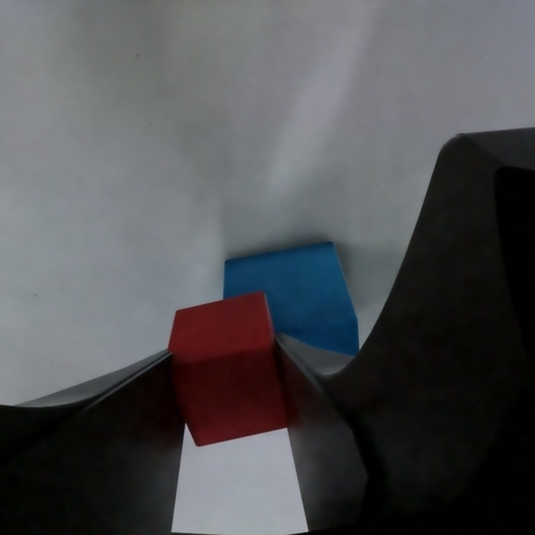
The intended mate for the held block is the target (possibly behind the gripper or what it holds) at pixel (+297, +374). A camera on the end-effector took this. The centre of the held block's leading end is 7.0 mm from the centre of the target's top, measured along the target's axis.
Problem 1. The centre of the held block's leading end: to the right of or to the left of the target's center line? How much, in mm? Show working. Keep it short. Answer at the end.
Leading end at (231, 336), target at (297, 374)
Gap along the axis ≈ 7.0 mm
Pushed straight on, it lands at (231, 321)
Its miss has a component of 61.3 px left
Scale that way ≈ 2.74 px/mm
Offset = 61.3 / 2.74 = 22.4 mm
Answer: Left, 22.4 mm
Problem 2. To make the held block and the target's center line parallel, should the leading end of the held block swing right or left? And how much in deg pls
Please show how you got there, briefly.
Leading end at (231, 336)
20 mm back along its center line: (231, 379)
If it were straight, that would be at (230, 388)
The difference has a component of 1.7 px right
At about 3.48 px/mm, that's 1.7 / 3.48 = 0.5 mm
Its rear end leans asin(0.5 / 20) = 1° that way, so its leading end points left
Answer: Right, 1°
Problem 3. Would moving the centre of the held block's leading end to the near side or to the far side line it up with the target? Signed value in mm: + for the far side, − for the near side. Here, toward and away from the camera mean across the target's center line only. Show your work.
Leading end at (231, 336), target at (297, 374)
Gap along the axis ≈ 7.0 mm
Pushed straight on, it lands at (231, 321)
Its miss has a component of 57.0 px to the near side
Scale that way ≈ 1.82 px/mm
Offset = 57.0 / 1.82 = 31.3 mm
Answer: +31.3
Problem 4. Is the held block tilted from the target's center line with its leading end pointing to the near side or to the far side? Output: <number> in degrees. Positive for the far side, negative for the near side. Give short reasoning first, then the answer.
If it were straight, the held block would be seen about 47° from end-on
It's seen about 36° from end-on
Its rear end leans 47 - 36 = 11° to the near side, so its leading end points to the far side
Answer: +11
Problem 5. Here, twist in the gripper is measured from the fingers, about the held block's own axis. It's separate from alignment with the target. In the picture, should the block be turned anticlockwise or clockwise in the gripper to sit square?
clockwise
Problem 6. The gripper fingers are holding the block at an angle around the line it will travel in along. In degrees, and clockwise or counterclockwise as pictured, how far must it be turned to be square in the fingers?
9 degrees, clockwise
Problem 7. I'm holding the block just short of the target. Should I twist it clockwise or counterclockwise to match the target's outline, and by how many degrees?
Clockwise, 2 degrees.
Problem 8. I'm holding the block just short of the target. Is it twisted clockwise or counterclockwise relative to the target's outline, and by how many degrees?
Counterclockwise, 2 degrees.
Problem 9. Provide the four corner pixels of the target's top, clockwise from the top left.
(219, 342), (358, 319), (363, 401), (247, 418)
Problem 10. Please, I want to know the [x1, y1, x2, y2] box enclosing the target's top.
[219, 319, 363, 418]
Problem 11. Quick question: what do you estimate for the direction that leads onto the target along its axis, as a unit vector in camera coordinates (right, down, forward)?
[-0.06, -0.61, 0.79]
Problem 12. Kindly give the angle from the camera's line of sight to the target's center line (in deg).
53°
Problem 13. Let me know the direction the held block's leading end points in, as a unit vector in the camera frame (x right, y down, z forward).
[-0.07, -0.45, 0.89]
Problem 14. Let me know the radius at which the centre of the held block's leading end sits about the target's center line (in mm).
38.5 mm
